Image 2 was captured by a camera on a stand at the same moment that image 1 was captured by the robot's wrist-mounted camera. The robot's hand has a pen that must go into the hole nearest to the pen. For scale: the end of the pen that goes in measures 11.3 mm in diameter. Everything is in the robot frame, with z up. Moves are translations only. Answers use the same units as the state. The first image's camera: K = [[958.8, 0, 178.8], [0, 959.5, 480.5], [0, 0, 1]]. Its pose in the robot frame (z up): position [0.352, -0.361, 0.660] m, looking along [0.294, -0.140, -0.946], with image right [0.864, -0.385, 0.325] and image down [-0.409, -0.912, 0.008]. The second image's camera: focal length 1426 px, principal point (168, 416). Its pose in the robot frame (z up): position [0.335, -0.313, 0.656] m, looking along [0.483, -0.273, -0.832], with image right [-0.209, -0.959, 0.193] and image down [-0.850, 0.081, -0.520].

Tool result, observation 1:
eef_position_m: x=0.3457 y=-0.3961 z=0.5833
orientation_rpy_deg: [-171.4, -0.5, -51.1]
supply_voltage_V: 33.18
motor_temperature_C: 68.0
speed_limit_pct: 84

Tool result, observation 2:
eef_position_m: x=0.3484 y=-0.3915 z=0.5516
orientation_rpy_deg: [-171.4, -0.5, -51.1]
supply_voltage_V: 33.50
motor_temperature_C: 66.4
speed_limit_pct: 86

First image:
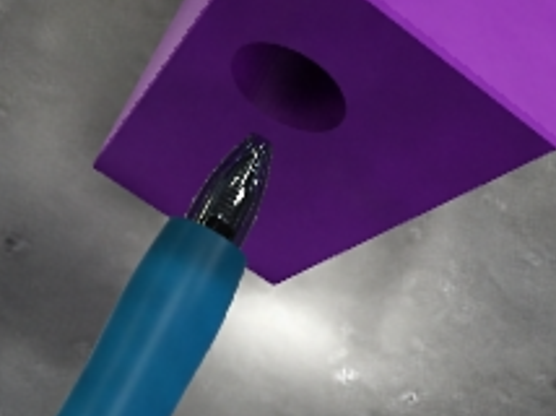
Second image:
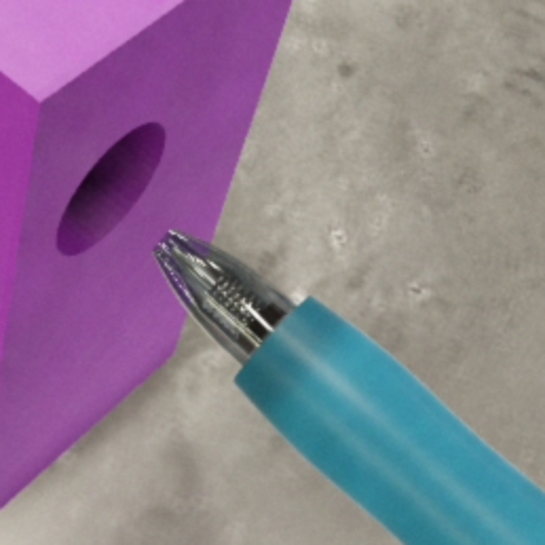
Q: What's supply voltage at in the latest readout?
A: 33.50 V
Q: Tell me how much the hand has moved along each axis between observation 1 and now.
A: x=0.0027 y=0.0046 z=-0.0317
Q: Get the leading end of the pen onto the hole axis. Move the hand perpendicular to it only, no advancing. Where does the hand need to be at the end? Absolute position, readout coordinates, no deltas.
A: x=0.3482 y=-0.3912 z=0.5531
